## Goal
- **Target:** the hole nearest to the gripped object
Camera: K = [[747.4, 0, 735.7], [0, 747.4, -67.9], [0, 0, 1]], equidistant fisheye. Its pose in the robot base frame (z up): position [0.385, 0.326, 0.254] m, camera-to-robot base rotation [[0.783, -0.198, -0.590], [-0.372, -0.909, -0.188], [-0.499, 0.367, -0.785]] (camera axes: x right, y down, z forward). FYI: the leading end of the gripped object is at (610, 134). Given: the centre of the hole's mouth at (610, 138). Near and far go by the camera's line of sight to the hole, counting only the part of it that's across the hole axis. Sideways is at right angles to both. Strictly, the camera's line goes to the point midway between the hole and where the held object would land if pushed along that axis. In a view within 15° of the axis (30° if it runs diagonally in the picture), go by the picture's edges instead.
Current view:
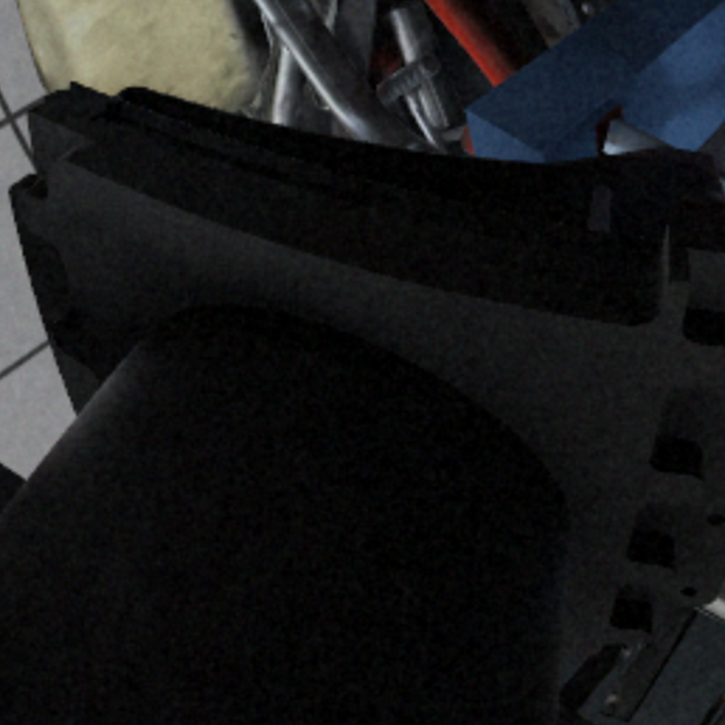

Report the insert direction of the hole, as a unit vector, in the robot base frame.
[-0.87, 0.49, 0.00]
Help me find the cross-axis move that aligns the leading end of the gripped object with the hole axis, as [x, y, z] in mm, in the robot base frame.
[-2.0, -3.6, -2.3]
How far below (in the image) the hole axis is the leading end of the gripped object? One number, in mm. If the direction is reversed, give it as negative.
-0.9
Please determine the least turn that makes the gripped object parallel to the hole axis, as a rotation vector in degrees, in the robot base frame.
[-1, -2, 5]
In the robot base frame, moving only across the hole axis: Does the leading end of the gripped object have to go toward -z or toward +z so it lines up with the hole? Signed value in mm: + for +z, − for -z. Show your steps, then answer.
Move toward the bottom of the picture ≈ 0.9 mm, along [-0.31, -0.56, 0.77]
Move away from the viewer ≈ 4.6 mm, along [-0.37, -0.67, -0.64]
z: 0.9 × 0.77 + 4.6 × -0.64 = -2.3 mm
Answer: -2.3
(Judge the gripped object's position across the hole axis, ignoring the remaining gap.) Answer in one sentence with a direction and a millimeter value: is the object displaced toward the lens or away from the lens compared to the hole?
It is displaced 4.6 mm toward the lens.
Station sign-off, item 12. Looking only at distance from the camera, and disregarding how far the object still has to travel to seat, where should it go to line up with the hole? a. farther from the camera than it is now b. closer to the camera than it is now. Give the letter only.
a
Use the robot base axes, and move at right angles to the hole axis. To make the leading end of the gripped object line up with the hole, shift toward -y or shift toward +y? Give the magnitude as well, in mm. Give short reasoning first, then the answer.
Move toward the bottom of the picture ≈ 0.9 mm, along [-0.31, -0.56, 0.77]
Move away from the viewer ≈ 4.6 mm, along [-0.37, -0.67, -0.64]
y: 0.9 × -0.56 + 4.6 × -0.67 = -3.6 mm
Answer: -y, 3.6 mm
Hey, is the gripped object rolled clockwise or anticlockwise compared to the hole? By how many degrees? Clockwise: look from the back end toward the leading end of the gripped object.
Hard to tell from this view: probably between 45° clockwise and 9° clockwise. A closer look or another angle would help.
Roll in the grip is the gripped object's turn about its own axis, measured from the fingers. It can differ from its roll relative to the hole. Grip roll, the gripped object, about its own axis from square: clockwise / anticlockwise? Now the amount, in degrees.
Can't tell exactly from this view: probably between 22° clockwise and 13° anticlockwise. I'd look again from closer, or from another side.
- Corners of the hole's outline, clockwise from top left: (596, 126), (620, 105), (622, 149), (600, 169)
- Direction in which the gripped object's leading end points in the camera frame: [-0.88, -0.33, 0.35]
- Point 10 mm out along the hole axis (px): (642, 154)
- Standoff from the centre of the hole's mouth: 2.1 mm
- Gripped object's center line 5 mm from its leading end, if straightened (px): (627, 142)
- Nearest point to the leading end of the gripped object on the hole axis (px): (617, 141)
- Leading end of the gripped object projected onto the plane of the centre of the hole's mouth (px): (603, 131)
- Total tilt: 5°
